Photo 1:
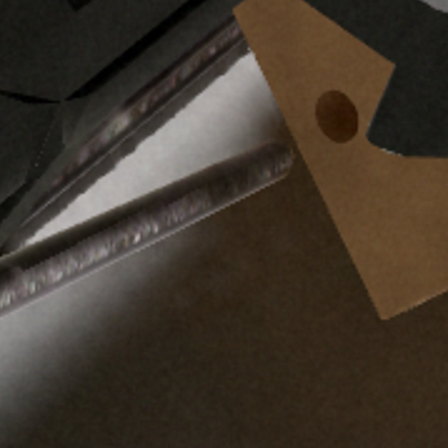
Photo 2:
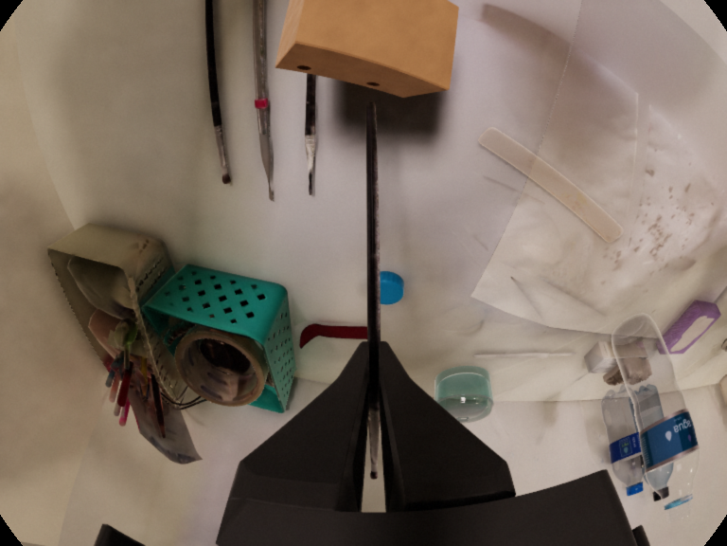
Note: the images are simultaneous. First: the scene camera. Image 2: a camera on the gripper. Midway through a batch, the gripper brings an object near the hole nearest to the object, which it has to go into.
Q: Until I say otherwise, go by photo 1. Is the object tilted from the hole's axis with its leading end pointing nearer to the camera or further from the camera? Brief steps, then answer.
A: If it were straight, the object would be seen about 42° from end-on
It's seen about 26° from end-on
Its rear end leans 42 - 26 = 16° nearer to the camera, so its leading end points further from the camera
Answer: Further
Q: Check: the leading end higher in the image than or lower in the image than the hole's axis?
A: Lower
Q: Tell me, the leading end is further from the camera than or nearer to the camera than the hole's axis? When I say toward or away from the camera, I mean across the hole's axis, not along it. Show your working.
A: Photo 1: leading end at (281, 156), hole at (337, 116)
Photo 2: leading end at (370, 102), hole at (372, 84)
Let g be the gap along the axis, d the offset away from photo 1's camera, and s the offset downward in photo 1
s ≈ 1.3 mm
In photo 1 it looks 6.2 mm out along the axis: 0.66 g + 0.75 d = 6.2
In photo 2 it looks 7.6 mm out along the axis: 0.96 g + 0.24 d + 0.14 s = 7.6
Solving: g = 7.3 mm, d = 1.9 mm
Answer: Further
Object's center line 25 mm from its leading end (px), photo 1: (172, 207)
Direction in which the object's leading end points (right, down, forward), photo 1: [0.37, -0.17, 0.91]
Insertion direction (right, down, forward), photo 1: [0.60, -0.26, 0.76]
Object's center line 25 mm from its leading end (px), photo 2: (371, 160)
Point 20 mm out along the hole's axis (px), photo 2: (365, 131)
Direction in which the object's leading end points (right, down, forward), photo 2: [-0.01, -0.99, -0.10]
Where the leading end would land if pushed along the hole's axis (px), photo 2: (373, 85)
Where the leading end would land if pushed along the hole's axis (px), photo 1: (329, 135)
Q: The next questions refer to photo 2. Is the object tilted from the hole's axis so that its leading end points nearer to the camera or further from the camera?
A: Further
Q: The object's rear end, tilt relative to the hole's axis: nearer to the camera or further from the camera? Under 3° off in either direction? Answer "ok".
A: Nearer
